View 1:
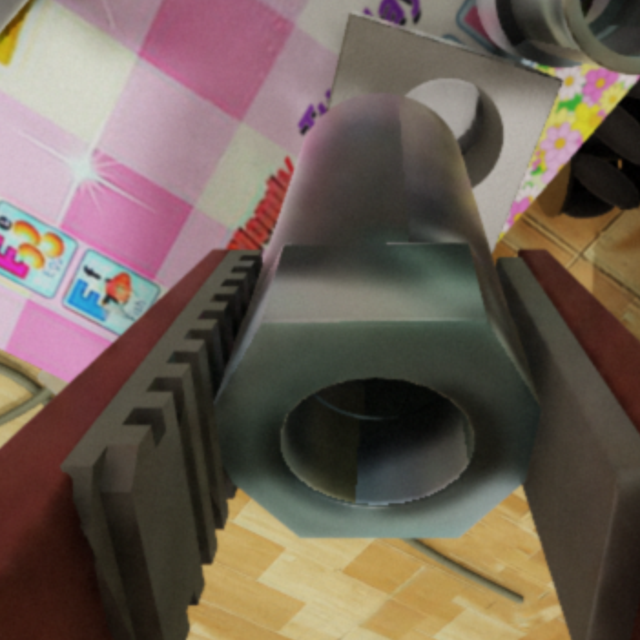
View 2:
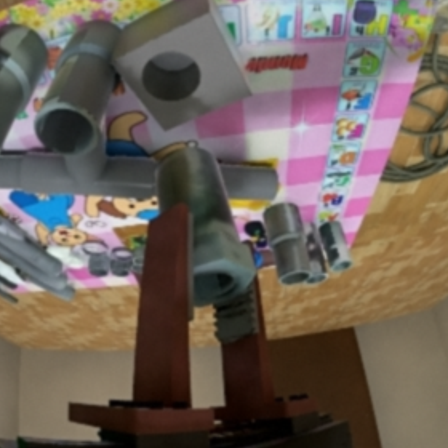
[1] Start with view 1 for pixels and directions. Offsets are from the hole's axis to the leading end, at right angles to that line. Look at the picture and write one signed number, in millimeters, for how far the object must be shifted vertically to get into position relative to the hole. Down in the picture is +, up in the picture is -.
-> +5.8 mm
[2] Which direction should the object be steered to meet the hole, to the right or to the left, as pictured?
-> It should be steered to the right.
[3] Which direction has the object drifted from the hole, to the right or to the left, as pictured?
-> It has drifted to the left.
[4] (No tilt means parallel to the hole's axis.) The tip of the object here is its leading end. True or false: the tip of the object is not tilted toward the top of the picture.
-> False
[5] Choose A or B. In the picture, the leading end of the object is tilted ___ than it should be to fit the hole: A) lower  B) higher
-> B
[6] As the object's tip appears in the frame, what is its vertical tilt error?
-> Tip tilted up
